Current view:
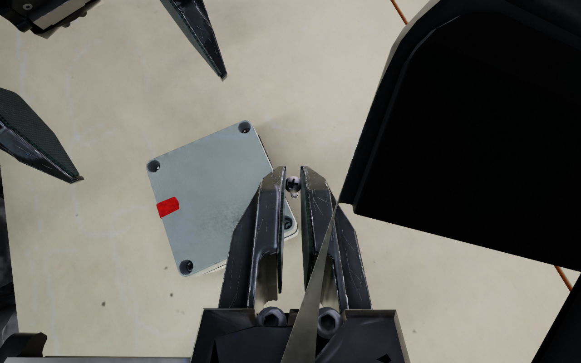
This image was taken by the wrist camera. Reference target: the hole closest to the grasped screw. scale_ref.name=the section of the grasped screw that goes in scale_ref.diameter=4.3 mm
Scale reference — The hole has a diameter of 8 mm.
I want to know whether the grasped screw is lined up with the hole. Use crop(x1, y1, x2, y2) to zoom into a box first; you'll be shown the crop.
crop(250, 160, 350, 260)
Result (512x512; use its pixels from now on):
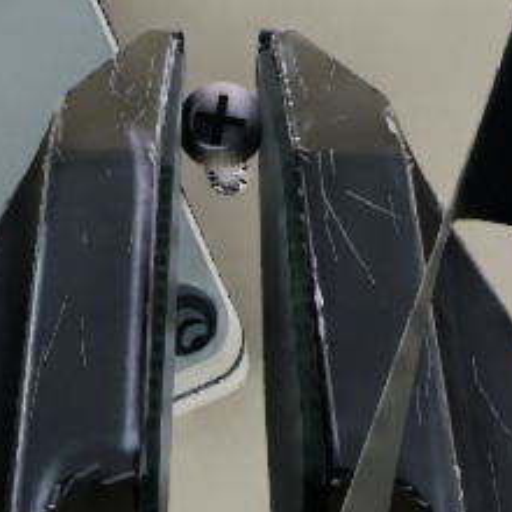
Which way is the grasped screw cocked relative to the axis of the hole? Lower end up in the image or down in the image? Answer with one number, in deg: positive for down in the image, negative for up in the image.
-1
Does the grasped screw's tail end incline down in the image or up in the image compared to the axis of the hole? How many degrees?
down, 1°
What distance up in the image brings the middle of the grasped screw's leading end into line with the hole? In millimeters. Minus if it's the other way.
-10.7
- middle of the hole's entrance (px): (181, 319)
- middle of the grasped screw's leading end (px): (229, 176)
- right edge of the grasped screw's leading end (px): (251, 176)
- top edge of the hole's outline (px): (182, 283)
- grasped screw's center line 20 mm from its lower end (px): (221, 130)
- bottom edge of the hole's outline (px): (181, 355)
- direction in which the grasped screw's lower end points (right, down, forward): [0.05, 0.24, 0.97]
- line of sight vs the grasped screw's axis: 11°
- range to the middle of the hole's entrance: 16.6 cm
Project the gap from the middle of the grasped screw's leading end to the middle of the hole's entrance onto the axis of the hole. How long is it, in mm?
Hard to tell when looking along the axis: roughly 14 to 32 mm. A side view would help.
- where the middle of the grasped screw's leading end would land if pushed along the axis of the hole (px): (240, 226)
